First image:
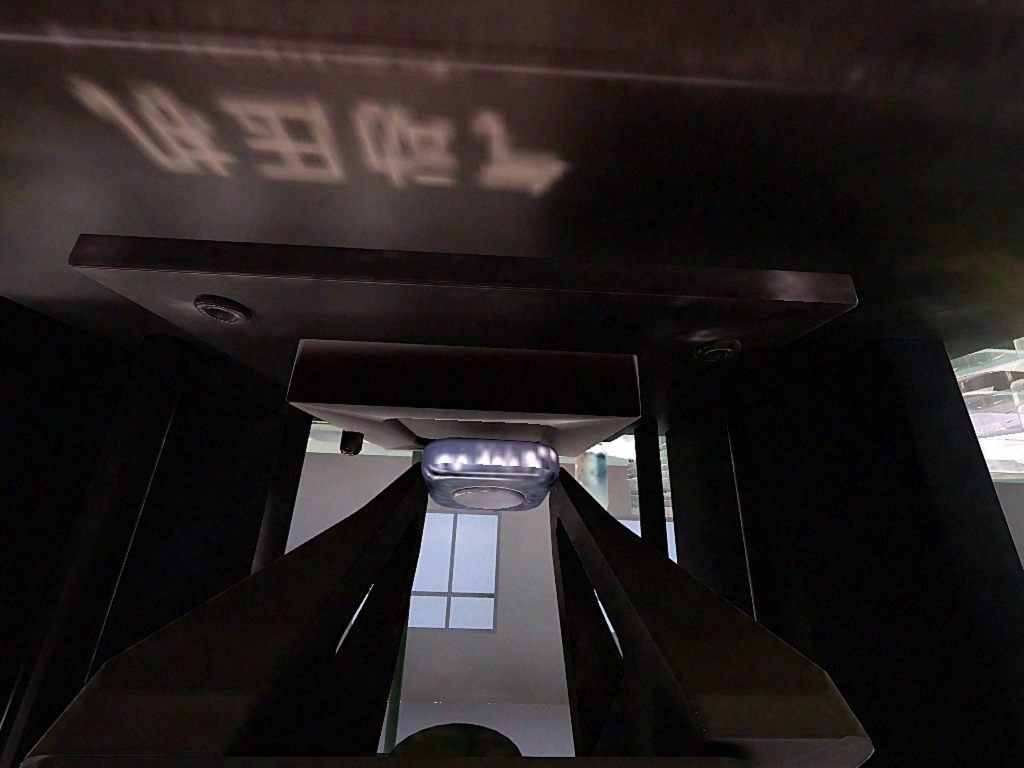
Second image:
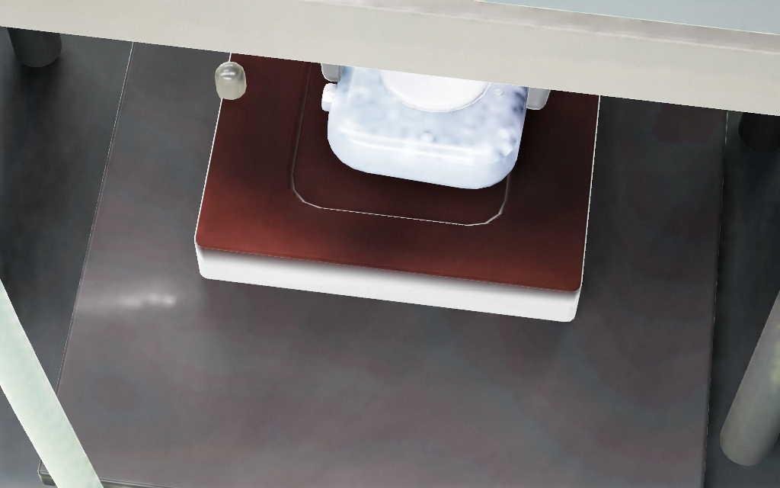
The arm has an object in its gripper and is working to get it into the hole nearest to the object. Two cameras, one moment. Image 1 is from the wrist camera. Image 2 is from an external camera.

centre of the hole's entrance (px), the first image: (475, 438)
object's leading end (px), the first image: (489, 464)
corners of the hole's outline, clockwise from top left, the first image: (373, 416), (563, 425), (541, 452), (416, 447)
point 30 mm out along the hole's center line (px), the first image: (468, 540)
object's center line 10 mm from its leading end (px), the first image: (488, 496)
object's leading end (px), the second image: (432, 106)
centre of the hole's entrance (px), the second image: (409, 109)
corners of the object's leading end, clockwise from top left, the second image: (361, 20), (536, 48), (507, 199), (320, 168)
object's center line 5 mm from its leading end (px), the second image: (433, 89)
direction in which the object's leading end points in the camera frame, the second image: [-0.05, 0.64, 0.76]
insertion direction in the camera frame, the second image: [-0.01, 0.45, 0.89]
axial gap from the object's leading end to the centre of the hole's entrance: 8 mm
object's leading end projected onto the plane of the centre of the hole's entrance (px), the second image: (431, 124)
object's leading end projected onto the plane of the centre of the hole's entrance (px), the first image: (491, 440)
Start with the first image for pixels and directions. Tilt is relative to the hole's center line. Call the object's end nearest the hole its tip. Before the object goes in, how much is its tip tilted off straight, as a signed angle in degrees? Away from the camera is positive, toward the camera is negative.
+14°
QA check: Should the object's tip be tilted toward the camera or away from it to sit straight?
The tip should be tilted 14° toward the camera.
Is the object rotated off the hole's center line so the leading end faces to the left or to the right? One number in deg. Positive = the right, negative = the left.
0
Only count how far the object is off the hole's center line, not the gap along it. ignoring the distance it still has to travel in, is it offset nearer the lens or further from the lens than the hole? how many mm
further from the lens, 3 mm
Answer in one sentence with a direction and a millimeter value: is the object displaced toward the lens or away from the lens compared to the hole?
It is displaced 3 mm away from the lens.
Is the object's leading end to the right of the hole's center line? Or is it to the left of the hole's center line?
right
